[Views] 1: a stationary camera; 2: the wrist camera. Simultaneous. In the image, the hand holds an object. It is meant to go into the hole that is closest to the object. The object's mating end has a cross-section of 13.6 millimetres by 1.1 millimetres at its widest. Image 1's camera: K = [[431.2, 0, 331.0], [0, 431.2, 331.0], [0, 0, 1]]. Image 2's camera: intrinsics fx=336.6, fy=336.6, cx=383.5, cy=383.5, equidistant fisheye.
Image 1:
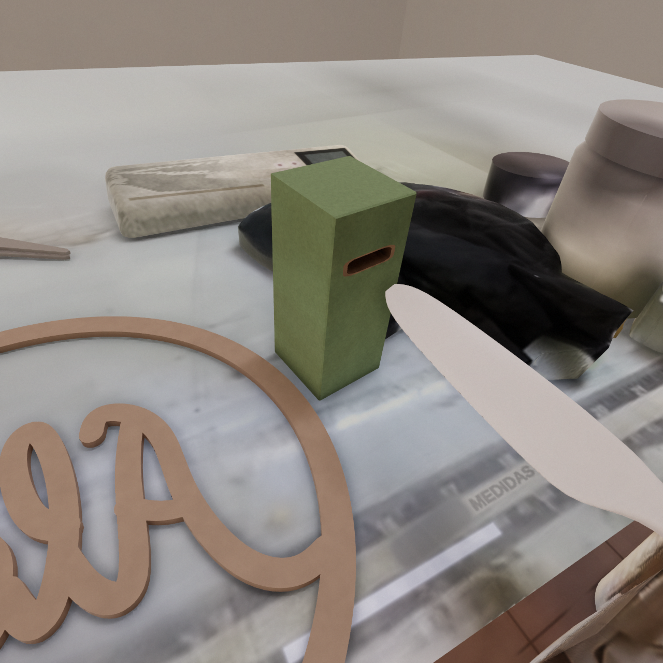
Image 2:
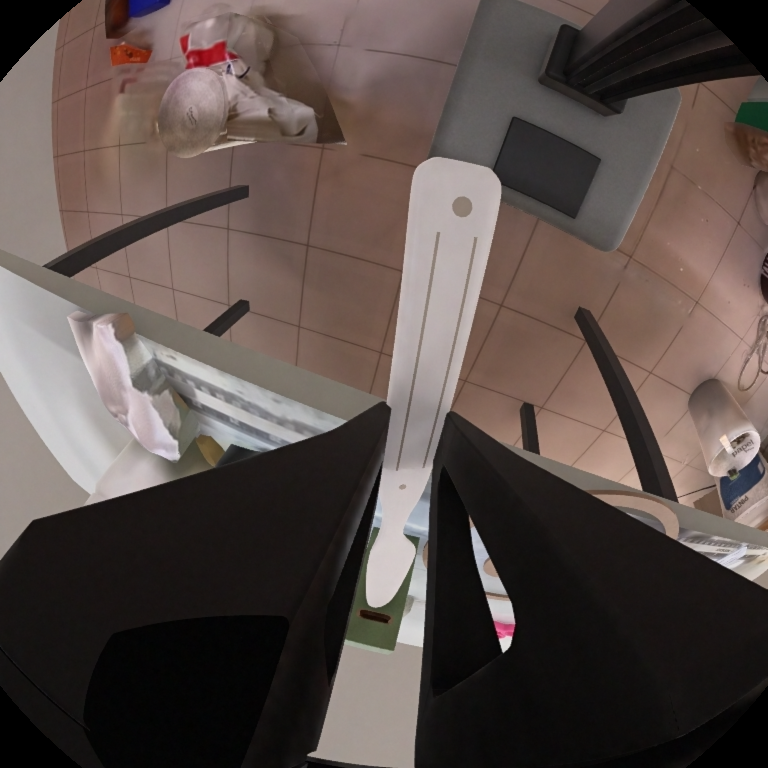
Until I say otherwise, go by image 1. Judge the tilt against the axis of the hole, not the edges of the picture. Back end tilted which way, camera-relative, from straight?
Away from the camera.
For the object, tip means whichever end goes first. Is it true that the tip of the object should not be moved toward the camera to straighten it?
Yes
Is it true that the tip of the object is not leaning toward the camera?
No
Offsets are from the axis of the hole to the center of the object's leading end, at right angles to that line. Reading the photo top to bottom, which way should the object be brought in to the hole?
Toward the top
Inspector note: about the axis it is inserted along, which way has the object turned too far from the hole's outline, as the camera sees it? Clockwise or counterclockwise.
counterclockwise
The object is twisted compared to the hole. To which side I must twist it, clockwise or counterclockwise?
Clockwise
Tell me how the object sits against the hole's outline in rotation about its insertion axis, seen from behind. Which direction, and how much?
Counterclockwise, 25 degrees
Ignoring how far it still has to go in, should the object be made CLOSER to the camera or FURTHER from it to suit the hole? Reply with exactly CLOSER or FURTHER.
CLOSER
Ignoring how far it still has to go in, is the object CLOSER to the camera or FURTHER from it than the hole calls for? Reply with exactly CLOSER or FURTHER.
FURTHER
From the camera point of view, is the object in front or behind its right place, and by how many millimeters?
Behind, 2.9 mm
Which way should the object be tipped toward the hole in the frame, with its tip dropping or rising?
dropping
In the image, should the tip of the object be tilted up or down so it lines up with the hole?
down
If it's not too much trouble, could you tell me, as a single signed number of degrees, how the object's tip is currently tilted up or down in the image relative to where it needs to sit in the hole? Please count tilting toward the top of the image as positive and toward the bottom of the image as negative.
+4°
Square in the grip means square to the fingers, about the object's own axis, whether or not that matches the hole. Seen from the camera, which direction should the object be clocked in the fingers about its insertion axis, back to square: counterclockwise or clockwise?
clockwise
